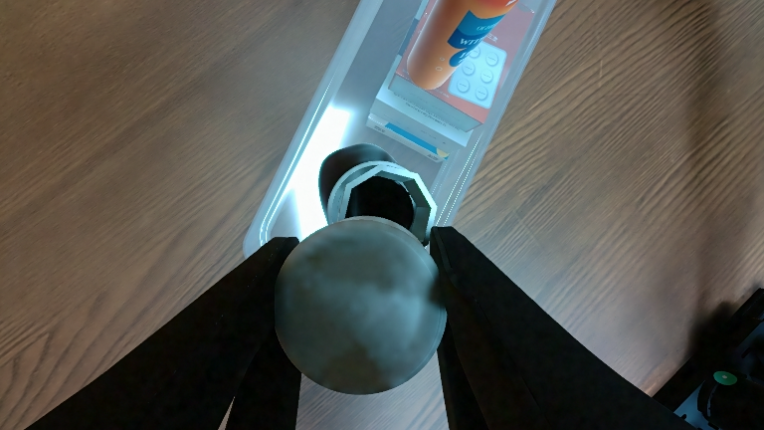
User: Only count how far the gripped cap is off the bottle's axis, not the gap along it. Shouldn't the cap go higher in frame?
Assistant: Yes
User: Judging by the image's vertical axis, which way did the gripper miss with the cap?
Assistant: Down
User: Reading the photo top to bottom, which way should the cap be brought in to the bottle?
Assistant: Toward the top
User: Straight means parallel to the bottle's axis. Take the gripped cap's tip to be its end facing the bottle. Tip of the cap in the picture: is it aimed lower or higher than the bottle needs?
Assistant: lower
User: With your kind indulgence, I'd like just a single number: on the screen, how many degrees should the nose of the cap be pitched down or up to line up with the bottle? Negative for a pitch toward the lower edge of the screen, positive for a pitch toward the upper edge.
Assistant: +2°
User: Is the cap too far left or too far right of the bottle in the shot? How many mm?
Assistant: Left, 6 mm
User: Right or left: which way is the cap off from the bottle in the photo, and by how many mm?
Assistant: Left, 6 mm
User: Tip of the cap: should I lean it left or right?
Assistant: Left.
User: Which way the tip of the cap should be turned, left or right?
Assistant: It should be turned to the left.
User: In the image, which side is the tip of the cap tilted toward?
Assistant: Right
